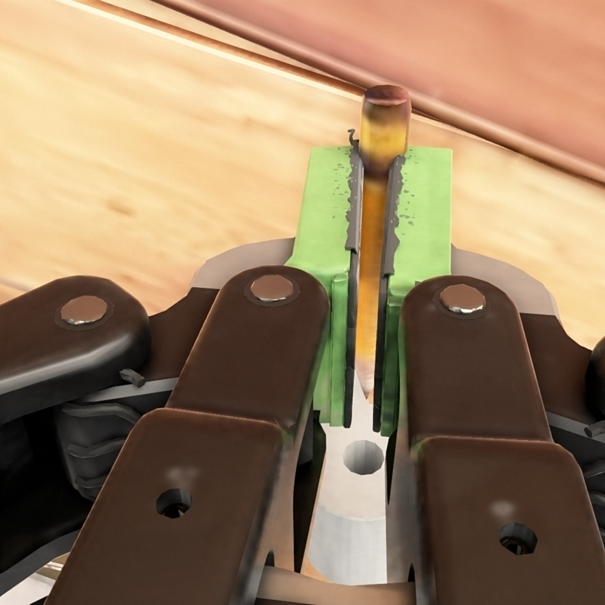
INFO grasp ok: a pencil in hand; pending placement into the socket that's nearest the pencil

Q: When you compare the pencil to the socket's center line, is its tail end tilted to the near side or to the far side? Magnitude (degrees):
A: Far side, 1 degree
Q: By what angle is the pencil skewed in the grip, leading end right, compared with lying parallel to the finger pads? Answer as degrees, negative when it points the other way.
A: 0
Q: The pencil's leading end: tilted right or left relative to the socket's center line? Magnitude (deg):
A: Left, 1 degree
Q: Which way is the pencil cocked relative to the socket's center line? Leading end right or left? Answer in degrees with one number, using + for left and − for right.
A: 1
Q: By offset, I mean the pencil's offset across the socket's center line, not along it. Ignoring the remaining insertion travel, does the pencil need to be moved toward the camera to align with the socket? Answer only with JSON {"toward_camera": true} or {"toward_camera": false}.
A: {"toward_camera": true}
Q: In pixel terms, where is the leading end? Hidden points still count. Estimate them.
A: (366, 399)
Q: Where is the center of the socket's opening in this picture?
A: (363, 457)
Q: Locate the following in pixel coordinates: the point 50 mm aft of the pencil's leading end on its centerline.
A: (379, 199)
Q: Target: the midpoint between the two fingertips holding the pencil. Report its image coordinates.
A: (378, 202)
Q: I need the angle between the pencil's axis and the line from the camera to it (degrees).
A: 39 degrees
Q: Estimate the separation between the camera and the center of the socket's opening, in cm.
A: 15.5 cm
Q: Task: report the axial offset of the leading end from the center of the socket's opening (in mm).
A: 10 mm
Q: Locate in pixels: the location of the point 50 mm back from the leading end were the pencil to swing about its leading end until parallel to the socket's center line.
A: (374, 202)
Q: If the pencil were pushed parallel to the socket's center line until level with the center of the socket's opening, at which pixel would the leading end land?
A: (365, 427)
